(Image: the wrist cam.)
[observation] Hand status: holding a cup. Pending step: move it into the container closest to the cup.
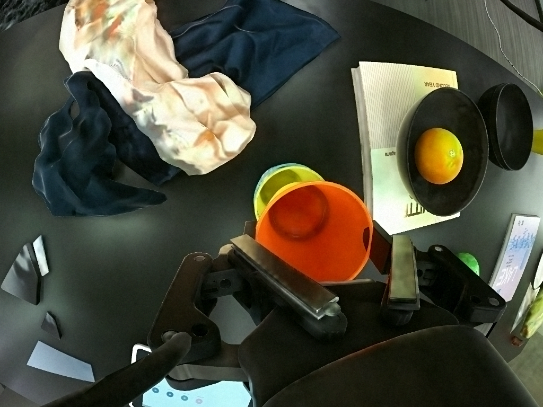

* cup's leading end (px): [298, 211]
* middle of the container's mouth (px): [294, 206]
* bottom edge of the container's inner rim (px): [293, 241]
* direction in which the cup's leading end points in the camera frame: [-0.03, -0.20, 0.98]
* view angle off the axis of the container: 19°

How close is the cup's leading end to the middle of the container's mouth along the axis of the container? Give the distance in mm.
Unclear from this far: roughly 0 to 13 mm. A closer look would help.
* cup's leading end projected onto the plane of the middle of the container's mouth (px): [296, 208]

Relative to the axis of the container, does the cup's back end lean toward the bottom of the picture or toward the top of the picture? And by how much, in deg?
2° up

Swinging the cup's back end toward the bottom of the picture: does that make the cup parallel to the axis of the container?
yes

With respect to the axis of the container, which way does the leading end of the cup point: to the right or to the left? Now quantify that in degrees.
5° right

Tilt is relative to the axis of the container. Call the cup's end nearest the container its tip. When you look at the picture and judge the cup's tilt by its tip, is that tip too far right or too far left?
The tip is too far right.

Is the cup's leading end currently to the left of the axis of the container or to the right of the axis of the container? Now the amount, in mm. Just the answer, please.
2.1 mm right

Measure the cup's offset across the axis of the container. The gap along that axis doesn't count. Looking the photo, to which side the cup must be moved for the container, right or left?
Left

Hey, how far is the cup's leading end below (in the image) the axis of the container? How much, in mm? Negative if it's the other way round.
2.9
